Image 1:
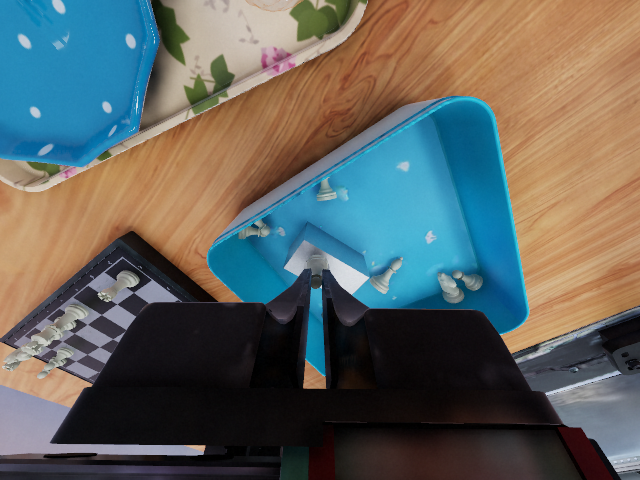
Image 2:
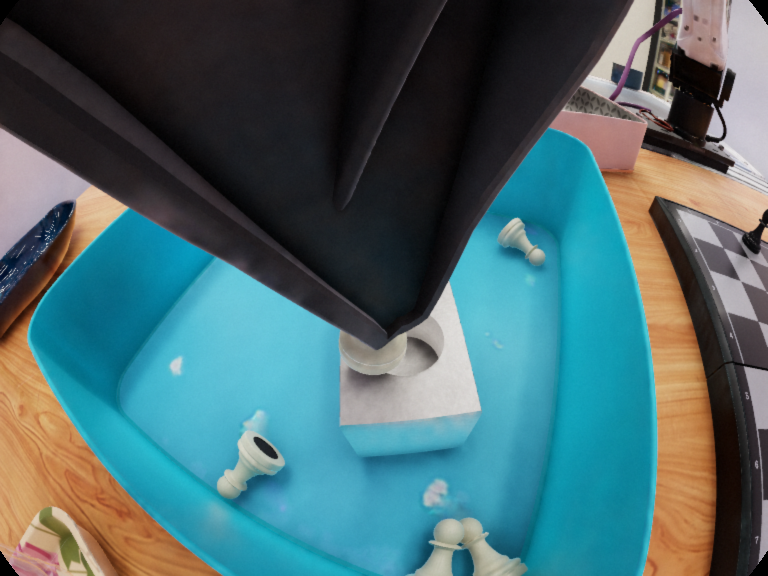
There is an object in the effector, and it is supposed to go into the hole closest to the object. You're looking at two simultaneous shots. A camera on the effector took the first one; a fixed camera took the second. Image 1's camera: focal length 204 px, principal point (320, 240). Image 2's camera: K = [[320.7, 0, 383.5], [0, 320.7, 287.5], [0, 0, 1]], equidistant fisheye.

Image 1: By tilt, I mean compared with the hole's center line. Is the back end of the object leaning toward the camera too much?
No

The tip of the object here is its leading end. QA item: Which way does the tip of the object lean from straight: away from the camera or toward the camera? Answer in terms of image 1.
The tip leans 11° toward the camera.

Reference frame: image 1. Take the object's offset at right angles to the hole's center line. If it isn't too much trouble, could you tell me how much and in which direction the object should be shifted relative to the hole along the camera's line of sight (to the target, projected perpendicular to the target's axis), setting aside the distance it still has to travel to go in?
9 mm away from the camera

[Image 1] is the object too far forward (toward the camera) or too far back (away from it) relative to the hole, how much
too far forward, 9 mm

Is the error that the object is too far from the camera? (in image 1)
No
